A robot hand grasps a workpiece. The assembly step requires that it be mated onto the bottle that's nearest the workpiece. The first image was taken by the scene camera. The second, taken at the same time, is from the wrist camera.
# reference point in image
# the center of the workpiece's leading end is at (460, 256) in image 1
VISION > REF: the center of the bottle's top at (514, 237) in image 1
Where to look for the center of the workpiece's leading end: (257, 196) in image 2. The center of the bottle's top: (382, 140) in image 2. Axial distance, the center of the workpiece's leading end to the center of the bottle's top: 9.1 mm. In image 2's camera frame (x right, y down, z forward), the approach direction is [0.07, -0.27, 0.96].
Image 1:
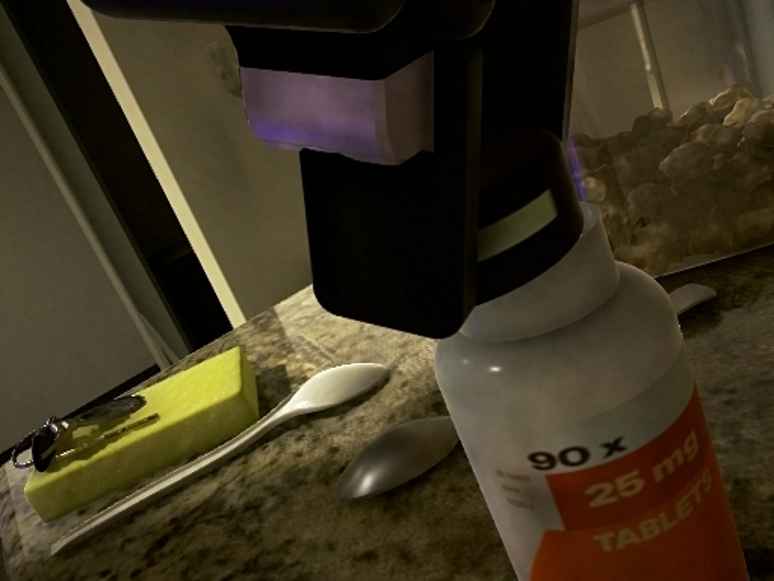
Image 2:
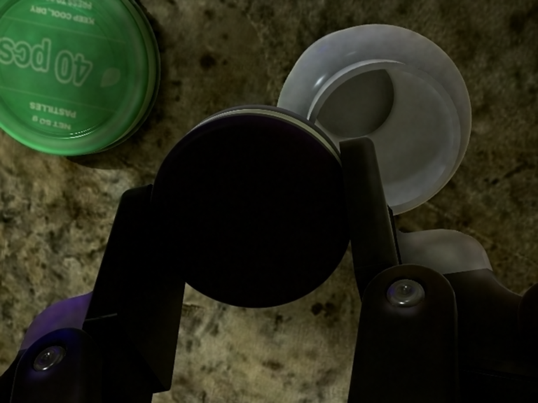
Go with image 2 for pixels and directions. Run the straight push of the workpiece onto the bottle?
Not yet. Swing the workpiece's tail end 3 degrees toward the top of the picture, pivoting on its leading end. Move the workpiece 27.0 mm to the right and 11.1 mm toward the top of the picture. Then push it straight on.
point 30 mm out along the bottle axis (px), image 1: (463, 92)
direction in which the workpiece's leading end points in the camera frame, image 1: [0.36, 0.86, 0.37]
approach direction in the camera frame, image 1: [0.37, 0.87, 0.32]
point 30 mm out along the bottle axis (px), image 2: (402, 169)
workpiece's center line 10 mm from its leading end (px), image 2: (251, 212)
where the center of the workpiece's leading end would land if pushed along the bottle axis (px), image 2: (261, 186)
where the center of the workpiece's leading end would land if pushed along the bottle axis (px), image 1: (479, 305)
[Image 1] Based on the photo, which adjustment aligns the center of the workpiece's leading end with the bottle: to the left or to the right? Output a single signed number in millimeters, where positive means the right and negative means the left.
10.0
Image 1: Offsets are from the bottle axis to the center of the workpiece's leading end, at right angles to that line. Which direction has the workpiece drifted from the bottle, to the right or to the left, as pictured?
It has drifted to the left.
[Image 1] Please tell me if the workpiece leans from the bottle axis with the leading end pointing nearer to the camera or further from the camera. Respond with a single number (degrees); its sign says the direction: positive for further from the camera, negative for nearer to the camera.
3
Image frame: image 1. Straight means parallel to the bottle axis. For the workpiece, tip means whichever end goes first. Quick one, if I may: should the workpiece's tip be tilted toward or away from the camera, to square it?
Toward
